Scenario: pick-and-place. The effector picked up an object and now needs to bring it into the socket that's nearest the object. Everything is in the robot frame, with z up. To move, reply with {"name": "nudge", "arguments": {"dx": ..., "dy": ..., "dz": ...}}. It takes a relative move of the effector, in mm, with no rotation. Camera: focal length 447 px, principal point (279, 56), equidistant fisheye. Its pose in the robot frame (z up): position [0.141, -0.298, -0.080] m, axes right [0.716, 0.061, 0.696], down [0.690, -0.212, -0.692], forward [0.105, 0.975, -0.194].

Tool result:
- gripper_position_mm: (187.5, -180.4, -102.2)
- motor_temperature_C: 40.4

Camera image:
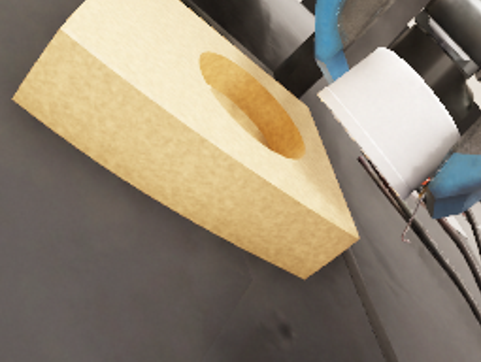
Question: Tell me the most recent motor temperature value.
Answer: 40.4 C
